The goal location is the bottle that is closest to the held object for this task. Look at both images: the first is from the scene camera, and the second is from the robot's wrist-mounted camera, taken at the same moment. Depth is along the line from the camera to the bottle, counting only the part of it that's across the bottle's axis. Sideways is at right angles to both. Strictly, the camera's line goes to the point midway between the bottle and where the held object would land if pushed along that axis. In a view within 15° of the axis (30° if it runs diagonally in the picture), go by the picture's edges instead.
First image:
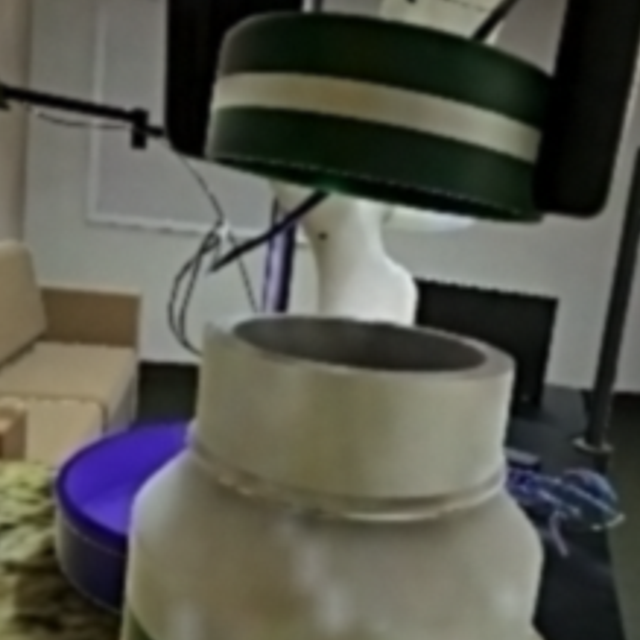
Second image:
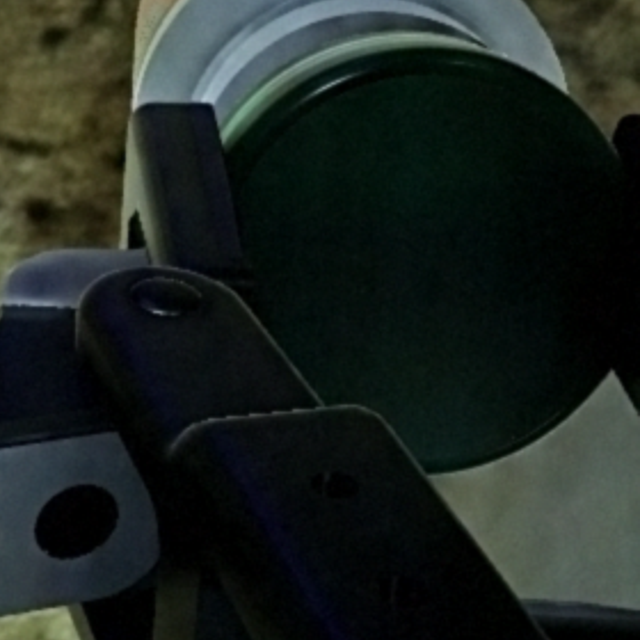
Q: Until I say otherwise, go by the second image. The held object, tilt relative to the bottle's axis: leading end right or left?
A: Left

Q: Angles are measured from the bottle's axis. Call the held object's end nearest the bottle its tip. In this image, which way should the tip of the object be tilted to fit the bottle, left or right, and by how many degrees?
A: Right, 4 degrees

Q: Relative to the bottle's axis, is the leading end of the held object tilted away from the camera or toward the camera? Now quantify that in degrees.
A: 0°

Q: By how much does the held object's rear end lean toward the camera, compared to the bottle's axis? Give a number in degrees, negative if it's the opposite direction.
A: 0

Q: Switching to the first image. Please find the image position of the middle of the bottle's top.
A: (359, 339)

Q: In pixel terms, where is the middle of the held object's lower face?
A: (374, 193)

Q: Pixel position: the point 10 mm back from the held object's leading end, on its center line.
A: (390, 107)

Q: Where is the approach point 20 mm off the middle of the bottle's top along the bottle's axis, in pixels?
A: (379, 174)

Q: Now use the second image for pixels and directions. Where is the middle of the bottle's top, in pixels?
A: (370, 187)

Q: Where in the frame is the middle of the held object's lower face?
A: (390, 235)

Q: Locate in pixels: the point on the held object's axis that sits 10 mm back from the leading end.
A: (412, 260)

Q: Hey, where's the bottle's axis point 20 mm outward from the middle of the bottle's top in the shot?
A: (396, 238)

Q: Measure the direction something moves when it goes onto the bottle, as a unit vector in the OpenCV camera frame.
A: [0.13, -0.23, 0.97]

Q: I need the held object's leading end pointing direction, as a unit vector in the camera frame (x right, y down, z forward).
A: [0.07, -0.19, 0.98]

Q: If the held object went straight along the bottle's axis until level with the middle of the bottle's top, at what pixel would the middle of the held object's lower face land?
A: (367, 190)

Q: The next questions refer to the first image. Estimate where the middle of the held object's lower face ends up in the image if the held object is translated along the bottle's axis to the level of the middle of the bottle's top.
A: (356, 339)

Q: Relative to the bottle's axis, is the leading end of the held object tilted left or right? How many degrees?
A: 4° left

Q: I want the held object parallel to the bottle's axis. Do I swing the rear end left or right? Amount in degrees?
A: 4° left
